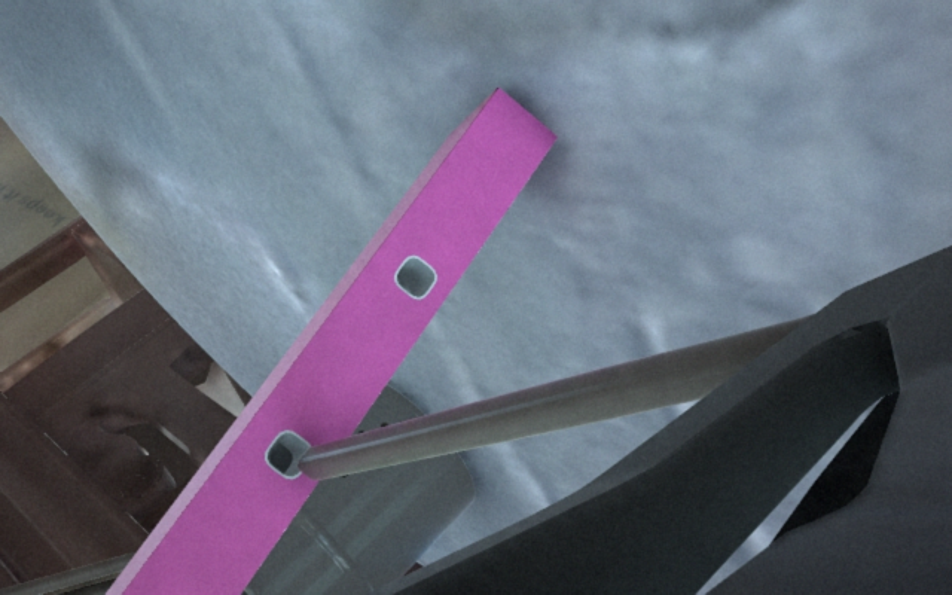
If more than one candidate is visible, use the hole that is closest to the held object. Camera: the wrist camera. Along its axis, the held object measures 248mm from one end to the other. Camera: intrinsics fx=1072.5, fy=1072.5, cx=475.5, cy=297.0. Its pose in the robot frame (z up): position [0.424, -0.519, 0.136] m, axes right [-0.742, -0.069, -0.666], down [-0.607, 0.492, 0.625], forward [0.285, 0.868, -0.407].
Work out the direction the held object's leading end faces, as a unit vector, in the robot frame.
[0.48, 0.87, 0.13]
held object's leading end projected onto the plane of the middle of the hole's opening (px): [308, 465]
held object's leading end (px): [312, 464]
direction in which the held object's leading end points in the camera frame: [-0.50, 0.22, 0.84]
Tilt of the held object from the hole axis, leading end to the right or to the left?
left
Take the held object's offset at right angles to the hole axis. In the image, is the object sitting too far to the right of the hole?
Yes
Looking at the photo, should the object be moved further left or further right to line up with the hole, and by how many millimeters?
Further left, 3.9 mm
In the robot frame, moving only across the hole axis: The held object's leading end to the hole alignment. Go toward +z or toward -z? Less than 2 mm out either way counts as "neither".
neither
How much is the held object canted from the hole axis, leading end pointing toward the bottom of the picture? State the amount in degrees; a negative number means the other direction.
2
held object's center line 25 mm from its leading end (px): [365, 451]
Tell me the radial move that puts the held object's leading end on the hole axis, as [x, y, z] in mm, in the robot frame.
[3.8, -1.7, 1.4]
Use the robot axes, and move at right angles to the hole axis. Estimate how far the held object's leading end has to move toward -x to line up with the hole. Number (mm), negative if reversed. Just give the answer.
-3.8
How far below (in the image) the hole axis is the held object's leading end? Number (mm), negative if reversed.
1.9
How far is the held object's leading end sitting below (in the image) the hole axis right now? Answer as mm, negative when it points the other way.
1.9
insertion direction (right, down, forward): [-0.37, 0.20, 0.91]
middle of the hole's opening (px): [289, 454]
